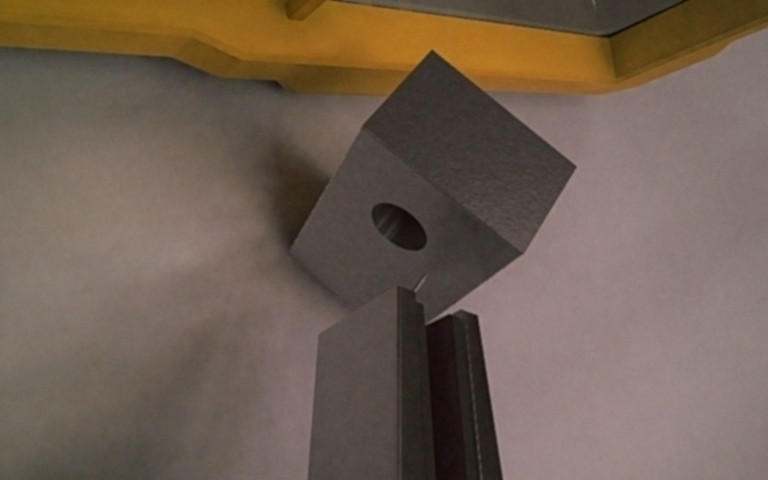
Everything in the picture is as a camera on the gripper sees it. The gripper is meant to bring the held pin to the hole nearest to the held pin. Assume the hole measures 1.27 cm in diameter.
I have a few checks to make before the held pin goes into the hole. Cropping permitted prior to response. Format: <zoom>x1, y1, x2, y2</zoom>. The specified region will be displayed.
<zoom>360, 170, 550, 360</zoom>
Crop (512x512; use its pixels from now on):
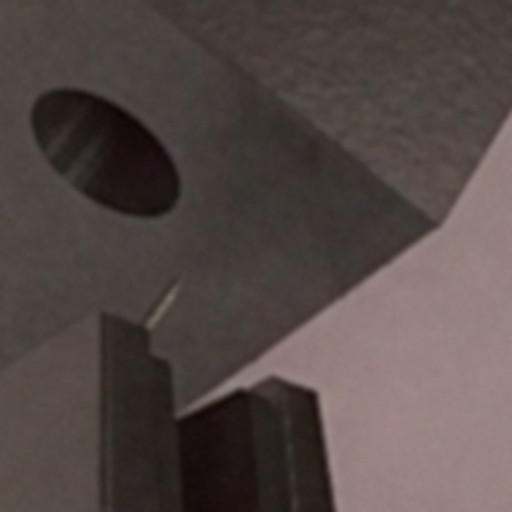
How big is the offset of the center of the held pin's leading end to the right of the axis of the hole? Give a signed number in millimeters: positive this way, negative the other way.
10
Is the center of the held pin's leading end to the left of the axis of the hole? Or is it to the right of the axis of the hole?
Right
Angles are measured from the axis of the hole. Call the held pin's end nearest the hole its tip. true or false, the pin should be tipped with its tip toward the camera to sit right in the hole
false
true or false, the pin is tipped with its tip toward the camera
true
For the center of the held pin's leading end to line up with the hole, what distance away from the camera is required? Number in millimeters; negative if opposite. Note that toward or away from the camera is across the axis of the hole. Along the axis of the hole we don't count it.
-6
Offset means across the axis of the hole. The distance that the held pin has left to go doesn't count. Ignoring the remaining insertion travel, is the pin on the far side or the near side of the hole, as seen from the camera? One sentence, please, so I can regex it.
It is on the far side.
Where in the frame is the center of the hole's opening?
(104, 154)
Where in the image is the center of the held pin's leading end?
(185, 272)
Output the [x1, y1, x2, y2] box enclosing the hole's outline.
[30, 87, 180, 218]
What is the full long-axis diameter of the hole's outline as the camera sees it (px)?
176
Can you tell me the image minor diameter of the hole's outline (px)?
95
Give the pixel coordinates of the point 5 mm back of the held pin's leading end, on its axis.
(149, 321)
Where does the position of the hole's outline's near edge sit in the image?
(131, 112)
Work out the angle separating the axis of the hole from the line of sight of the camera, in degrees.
57
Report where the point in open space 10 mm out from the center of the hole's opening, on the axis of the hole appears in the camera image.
(30, 250)
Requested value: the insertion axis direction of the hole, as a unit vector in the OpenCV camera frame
[0.52, -0.68, 0.52]
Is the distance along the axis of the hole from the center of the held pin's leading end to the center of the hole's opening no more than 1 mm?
Yes
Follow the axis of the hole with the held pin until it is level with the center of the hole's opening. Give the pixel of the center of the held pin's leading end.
(187, 268)
